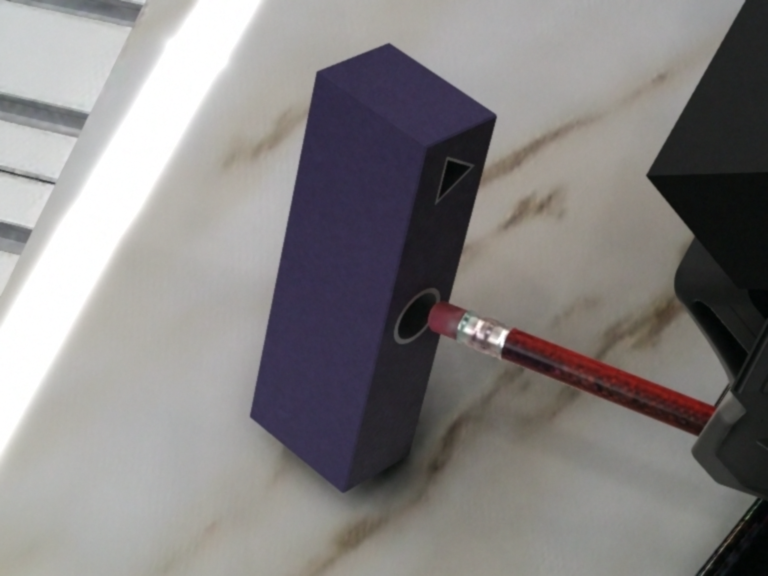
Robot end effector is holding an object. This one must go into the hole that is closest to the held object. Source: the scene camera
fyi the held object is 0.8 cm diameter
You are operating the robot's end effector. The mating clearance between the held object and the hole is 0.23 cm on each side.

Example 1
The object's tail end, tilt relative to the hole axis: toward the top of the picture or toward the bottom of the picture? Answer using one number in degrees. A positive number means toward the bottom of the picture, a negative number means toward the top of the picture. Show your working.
Leading end at (434, 314)
50 mm back along its center line: (633, 392)
If it were straight, that would be at (600, 438)
The difference has a component of 55.9 px toward the top of the picture
At about 4.61 px/mm, that's 55.9 / 4.61 = 12.1 mm
Its tail end leans asin(12.1 / 50) = 14° that way, so its leading end points toward the bottom of the picture
=> -14
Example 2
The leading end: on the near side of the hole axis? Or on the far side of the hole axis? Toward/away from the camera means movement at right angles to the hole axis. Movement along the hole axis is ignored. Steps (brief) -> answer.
Leading end at (434, 314), hole at (417, 316)
Gap along the axis ≈ 3.8 mm
Pushed straight in, it lands at (422, 305)
Its miss has a component of 2.5 px to the near side
Scale that way ≈ 1.96 px/mm
Offset = 2.5 / 1.96 = 1.3 mm
=> Near side
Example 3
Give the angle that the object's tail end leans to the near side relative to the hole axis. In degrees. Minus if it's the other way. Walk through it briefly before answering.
If it were straight, the object would be seen about 64° from end-on
It's seen about 69° from end-on
Its tail end leans 69 - 64 = 5° to the far side, so its leading end points to the near side
=> -5
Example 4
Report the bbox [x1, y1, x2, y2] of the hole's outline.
[397, 292, 436, 339]
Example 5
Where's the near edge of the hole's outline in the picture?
(407, 308)
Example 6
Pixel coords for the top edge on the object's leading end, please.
(440, 299)
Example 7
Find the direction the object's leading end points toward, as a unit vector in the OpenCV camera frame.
[-0.86, -0.34, 0.38]
